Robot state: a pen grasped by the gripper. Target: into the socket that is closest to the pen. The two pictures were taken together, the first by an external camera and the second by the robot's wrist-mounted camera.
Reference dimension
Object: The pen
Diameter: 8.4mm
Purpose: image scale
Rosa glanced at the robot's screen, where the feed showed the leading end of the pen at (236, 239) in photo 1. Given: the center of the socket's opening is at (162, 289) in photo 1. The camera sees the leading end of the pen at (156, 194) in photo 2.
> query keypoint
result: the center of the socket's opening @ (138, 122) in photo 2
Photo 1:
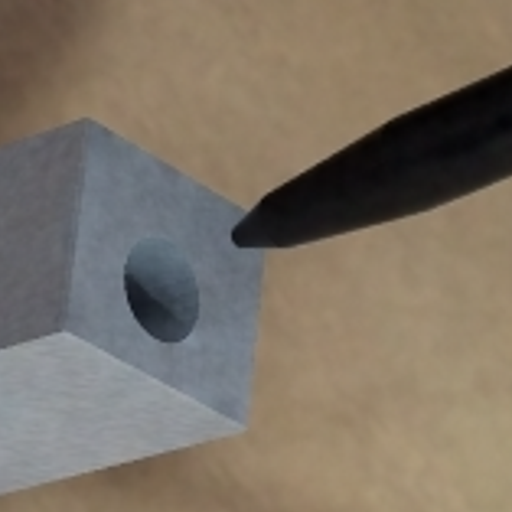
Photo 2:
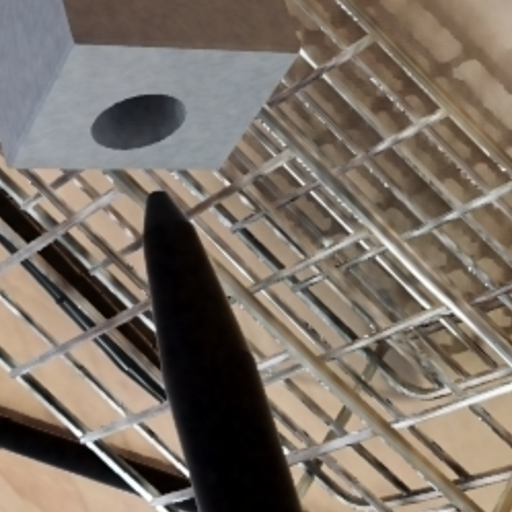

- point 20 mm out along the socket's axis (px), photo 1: (338, 237)
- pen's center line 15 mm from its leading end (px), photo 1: (368, 182)
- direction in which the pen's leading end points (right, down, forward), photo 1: [-0.72, 0.33, 0.61]
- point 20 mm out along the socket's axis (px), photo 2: (189, 299)
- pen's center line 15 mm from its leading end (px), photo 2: (194, 327)
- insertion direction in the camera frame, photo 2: [-0.26, -0.83, 0.49]
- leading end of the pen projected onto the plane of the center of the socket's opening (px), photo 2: (132, 111)
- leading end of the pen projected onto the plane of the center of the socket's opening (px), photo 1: (153, 264)

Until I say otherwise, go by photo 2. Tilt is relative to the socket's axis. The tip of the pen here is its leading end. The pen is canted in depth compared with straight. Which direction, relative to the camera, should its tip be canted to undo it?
Toward the camera

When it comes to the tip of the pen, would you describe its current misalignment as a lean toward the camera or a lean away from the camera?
Away

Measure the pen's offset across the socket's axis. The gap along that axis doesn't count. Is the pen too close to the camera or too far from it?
Too close

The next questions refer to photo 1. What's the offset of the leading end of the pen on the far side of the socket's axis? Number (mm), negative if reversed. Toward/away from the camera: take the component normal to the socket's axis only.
-0.1
